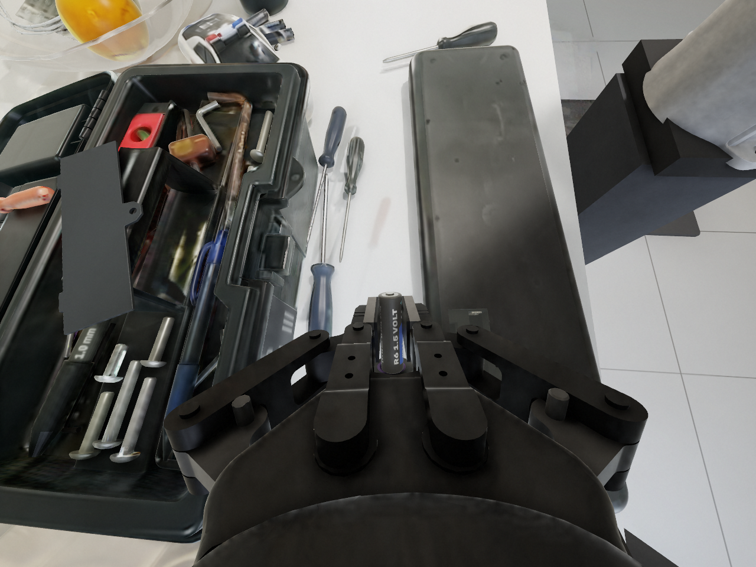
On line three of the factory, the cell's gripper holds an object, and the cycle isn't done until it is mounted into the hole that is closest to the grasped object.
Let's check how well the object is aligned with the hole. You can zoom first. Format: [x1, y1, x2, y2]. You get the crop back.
[320, 280, 440, 400]
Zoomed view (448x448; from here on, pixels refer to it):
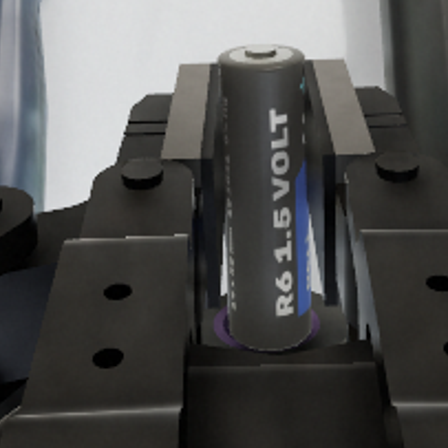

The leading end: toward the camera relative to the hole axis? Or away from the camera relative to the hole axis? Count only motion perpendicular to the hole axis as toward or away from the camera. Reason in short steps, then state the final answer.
Leading end at [270, 329], hole at [266, 322]
Gap along the axis ≈ 1.0 mm
Pushed straight in, it lands at [270, 335]
Its miss has a component of 12.3 px toward the camera
Scale that way ≈ 3.15 px/mm
Offset = 12.3 / 3.15 = 3.9 mm
=> Toward

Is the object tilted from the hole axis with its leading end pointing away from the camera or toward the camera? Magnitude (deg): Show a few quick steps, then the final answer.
If it were straight, the object would be seen about 59° from end-on
It's seen about 59° from end-on
Its back end leans 59 - 59 = 0°
=> 0 degrees

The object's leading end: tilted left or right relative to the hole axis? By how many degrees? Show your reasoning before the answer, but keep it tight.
Leading end at [270, 329]
30 mm back along its center line: [264, 163]
If it were straight, that would be at [266, 163]
The difference has a component of 1.6 px left
At about 6.16 px/mm, that's 1.6 / 6.16 = 0.3 mm
Its back end leans asin(0.3 / 30) = 1° that way, so its leading end points right
=> 1 degree right

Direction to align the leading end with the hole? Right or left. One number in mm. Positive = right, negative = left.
-0.7

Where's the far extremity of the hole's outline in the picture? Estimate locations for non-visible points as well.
[265, 300]

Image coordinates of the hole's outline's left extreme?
[223, 323]

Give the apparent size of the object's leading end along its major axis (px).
82

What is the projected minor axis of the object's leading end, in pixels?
45

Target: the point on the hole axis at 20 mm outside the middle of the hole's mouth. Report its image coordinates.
[263, 216]

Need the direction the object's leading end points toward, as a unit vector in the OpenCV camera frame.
[0.04, 0.97, 0.23]

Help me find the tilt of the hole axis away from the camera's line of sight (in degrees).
59

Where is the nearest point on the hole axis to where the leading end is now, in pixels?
[266, 317]

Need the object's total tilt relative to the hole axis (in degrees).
1
